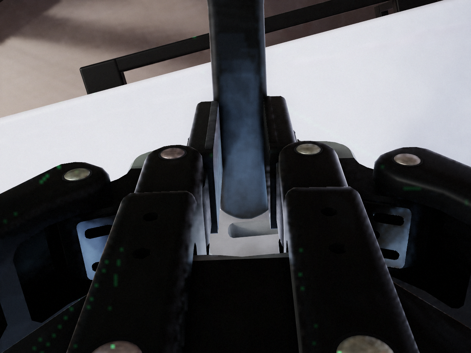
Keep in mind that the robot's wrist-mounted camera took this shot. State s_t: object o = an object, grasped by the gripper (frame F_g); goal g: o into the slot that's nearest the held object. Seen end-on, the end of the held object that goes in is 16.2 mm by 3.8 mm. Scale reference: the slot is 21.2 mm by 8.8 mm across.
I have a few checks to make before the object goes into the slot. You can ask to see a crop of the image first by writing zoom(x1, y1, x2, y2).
zoom(110, 30, 330, 250)
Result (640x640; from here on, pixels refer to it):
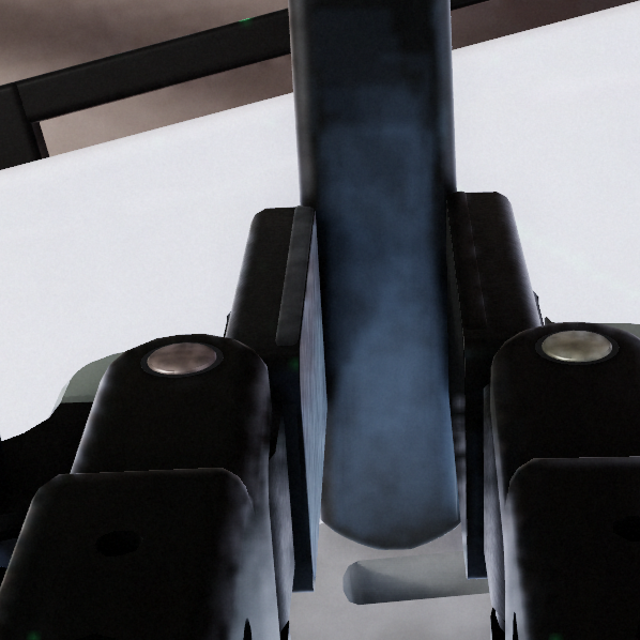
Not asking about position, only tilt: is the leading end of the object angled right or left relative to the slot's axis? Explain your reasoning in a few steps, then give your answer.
Leading end at (394, 546)
50 mm back along its center line: (375, 100)
If it were straight, that would be at (347, 98)
The difference has a component of 28.3 px right
At about 10.66 px/mm, that's 28.3 / 10.66 = 2.7 mm
Its rear end leans asin(2.7 / 50) = 3° that way, so its leading end points left
Answer: Left
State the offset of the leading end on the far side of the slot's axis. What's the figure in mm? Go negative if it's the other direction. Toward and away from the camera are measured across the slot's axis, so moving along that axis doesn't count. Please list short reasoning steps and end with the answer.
Leading end at (394, 546), slot at (438, 575)
Gap along the axis ≈ 4.0 mm
Pushed straight in, it lands at (397, 576)
Its miss has a component of 2.6 px away from the camera
Scale that way ≈ 5.0 px/mm
Offset = 2.6 / 5.0 = 0.5 mm
Answer: 0.5
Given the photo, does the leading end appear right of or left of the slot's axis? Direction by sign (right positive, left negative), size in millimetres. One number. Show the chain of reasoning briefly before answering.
Leading end at (394, 546), slot at (438, 575)
Gap along the axis ≈ 4.0 mm
Pushed straight in, it lands at (397, 576)
Its miss has a component of 40.2 px left
Scale that way ≈ 9.0 px/mm
Offset = 40.2 / 9.0 = 4.5 mm
Answer: -4.5
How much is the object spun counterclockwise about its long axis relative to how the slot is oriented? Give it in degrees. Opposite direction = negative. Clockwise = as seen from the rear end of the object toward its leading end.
-3
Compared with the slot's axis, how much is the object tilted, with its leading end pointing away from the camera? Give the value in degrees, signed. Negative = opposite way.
1
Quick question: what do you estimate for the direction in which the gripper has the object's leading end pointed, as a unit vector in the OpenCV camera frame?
[0.05, 0.87, 0.48]
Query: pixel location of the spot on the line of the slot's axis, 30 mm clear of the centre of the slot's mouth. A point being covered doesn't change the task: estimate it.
(415, 328)
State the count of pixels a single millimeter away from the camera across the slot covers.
5.0
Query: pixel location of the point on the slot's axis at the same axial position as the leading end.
(435, 544)
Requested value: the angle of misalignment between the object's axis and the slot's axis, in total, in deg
3 degrees
